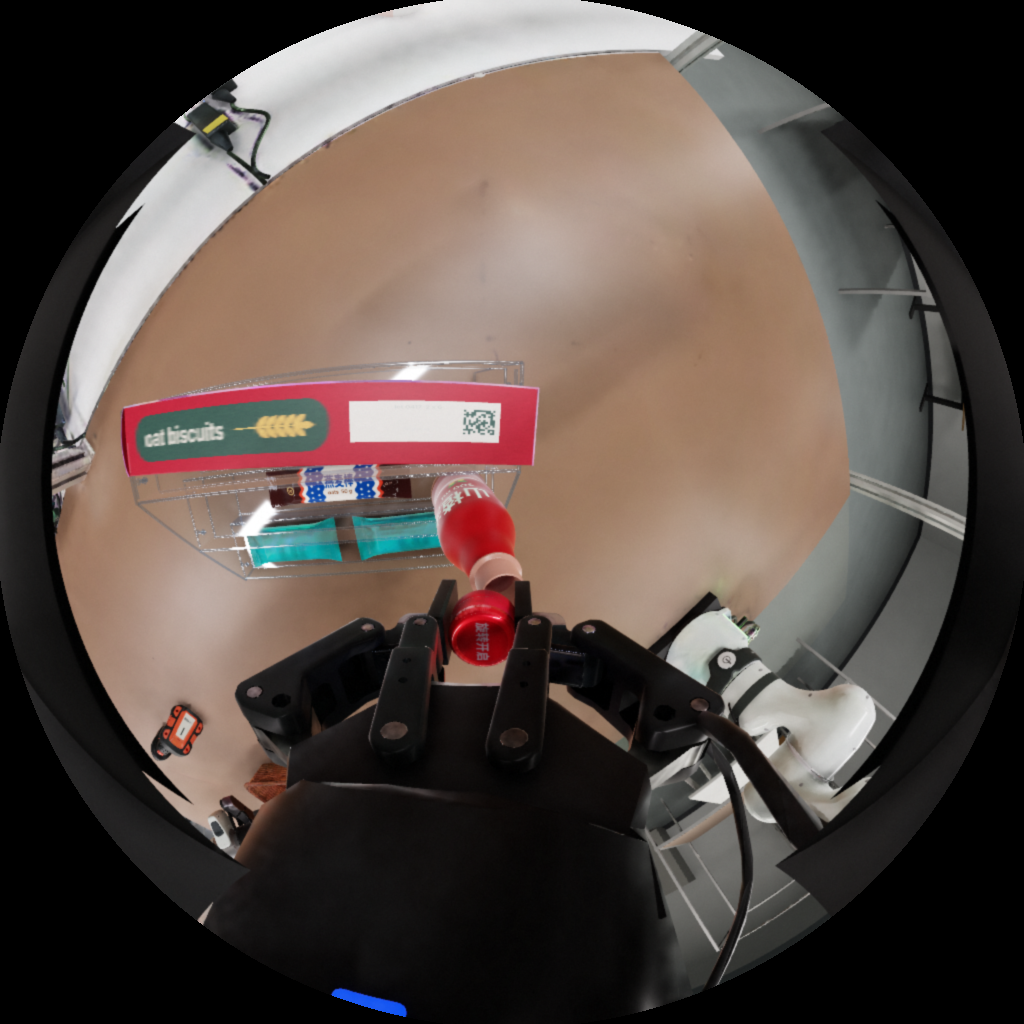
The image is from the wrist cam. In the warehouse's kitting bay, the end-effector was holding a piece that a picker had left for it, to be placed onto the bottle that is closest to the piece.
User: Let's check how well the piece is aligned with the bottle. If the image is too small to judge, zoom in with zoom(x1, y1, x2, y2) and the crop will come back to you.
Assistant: zoom(400, 550, 570, 720)
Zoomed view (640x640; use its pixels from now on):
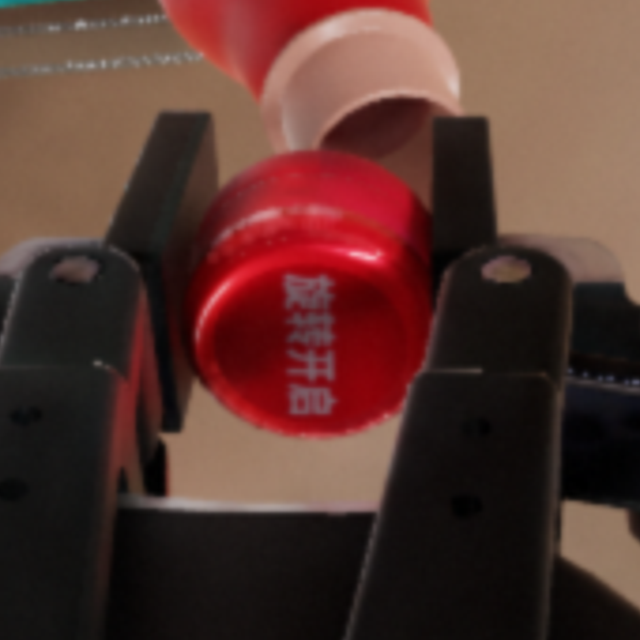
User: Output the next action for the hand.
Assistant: Tilt the piece's back end 10.8° to the right and 10.7° away from the viewer, pivoting on its leading end. Move the piece 12.3 mm to the right and 5.9 mm away from the viewer. Then push it straight on.
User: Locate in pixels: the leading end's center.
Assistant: (318, 254)
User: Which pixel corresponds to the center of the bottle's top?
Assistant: (392, 168)
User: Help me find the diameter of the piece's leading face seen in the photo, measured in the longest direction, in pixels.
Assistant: 243
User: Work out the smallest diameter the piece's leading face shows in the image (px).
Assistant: 206
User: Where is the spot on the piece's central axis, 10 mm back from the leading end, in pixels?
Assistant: (314, 300)
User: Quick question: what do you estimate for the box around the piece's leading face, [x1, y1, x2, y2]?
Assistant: [198, 146, 440, 353]
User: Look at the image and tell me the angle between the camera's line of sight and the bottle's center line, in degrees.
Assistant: 35.9
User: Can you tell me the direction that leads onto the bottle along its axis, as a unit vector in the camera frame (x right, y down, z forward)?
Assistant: [-0.26, -0.34, 0.91]
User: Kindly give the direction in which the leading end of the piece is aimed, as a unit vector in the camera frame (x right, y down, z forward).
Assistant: [-0.02, -0.23, 0.97]
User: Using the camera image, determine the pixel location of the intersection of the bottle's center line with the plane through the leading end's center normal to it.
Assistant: (430, 253)
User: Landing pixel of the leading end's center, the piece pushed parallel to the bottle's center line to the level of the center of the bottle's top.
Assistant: (289, 166)
